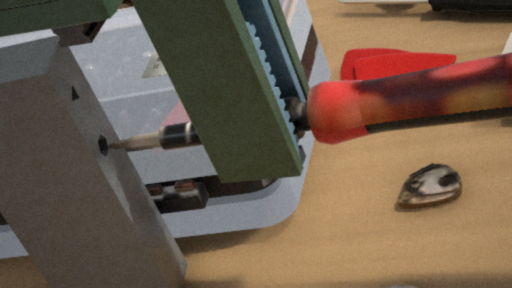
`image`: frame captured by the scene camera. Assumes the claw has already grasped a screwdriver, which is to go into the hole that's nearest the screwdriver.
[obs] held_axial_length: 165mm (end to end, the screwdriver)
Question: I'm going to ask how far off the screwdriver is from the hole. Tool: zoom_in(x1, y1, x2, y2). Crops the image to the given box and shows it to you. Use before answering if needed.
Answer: zoom_in(80, 60, 220, 200)
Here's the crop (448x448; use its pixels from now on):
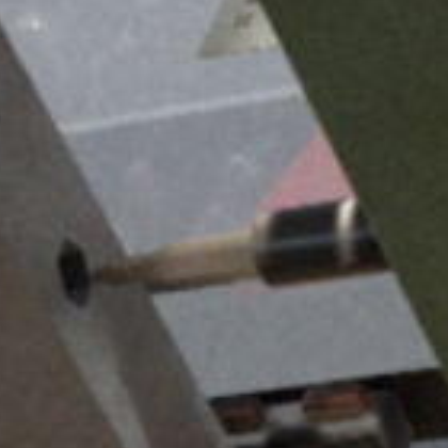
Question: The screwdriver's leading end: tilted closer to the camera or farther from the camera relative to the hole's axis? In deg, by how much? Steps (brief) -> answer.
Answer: If it were straight, the screwdriver would be seen about 65° from end-on
It's seen about 60° from end-on
Its back end leans 65 - 60 = 5° closer to the camera, so its leading end points farther from the camera
Answer: Farther, 5°
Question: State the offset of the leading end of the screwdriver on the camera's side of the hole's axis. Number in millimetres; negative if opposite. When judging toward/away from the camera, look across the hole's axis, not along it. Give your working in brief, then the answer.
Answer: Leading end at x=93, y=277, hole at x=74, y=274
Gap along the axis ≈ 0.3 mm
Pushed straight in, it lands at x=90, y=277
Its miss has a component of 15.1 px farther from the camera
Scale that way ≈ 4.67 px/mm
Offset = 15.1 / 4.67 = 3.2 mm
Answer: -3.2
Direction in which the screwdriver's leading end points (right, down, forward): [-0.91, 0.13, 0.39]
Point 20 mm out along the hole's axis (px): x=274, y=237
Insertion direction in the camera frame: [-0.94, 0.17, 0.31]
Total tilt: 5°
